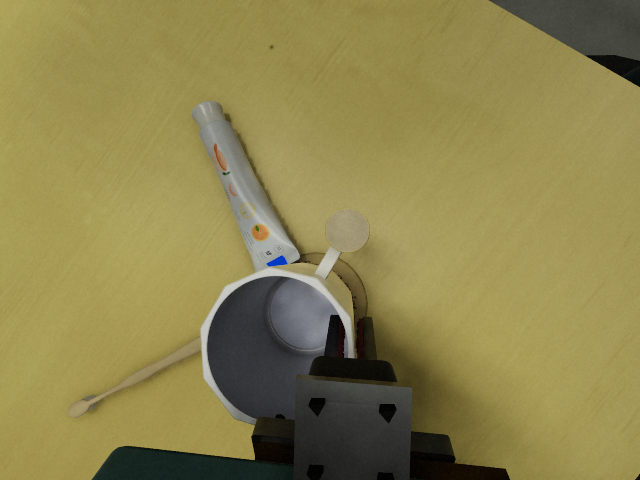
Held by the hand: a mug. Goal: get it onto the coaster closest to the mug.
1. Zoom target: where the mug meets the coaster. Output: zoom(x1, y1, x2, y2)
zoom(210, 170, 430, 390)
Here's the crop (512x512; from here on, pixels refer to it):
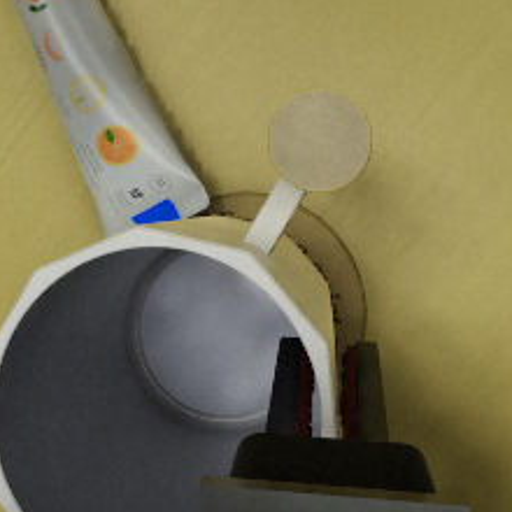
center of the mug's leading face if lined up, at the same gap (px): (236, 323)
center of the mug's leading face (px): (225, 326)
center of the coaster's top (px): (245, 311)
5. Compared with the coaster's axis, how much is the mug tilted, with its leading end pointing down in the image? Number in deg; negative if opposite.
1
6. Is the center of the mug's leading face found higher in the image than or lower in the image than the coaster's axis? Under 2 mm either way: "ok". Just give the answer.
ok
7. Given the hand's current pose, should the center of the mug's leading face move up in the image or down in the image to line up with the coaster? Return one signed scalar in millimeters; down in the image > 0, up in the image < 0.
-1.3
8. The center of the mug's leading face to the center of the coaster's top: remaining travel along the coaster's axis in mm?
Hard to tell when looking along the axis: roughly 15 to 44 mm. A look from the side would settle it.
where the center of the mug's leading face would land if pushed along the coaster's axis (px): (234, 314)
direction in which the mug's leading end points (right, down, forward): [0.11, 0.06, 0.99]
